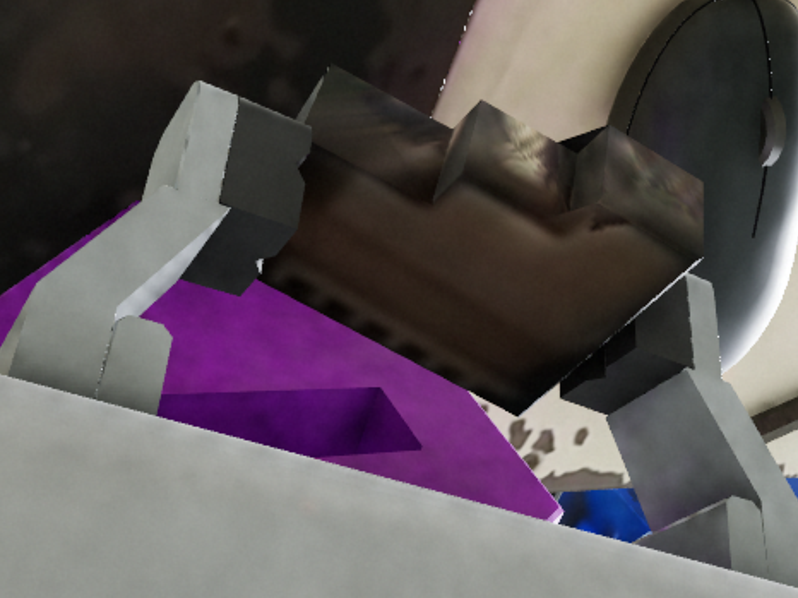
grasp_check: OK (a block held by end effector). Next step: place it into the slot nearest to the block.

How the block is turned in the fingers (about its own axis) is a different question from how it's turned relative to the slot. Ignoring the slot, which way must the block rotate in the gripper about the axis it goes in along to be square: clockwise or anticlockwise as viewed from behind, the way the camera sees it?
anticlockwise

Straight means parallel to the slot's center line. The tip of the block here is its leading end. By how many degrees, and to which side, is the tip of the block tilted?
14° to the left

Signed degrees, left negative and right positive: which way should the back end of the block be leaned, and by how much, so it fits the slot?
-14°

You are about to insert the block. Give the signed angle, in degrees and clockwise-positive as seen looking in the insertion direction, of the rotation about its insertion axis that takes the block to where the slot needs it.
-31°

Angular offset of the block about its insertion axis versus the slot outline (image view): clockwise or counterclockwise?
clockwise

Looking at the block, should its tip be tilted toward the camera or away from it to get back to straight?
toward

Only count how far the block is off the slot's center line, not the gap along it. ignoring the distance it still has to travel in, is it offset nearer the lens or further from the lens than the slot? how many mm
nearer the lens, 5 mm

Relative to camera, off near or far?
Near

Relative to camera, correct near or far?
Far

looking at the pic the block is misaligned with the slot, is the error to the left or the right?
to the right

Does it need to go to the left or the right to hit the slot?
left

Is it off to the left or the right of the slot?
right
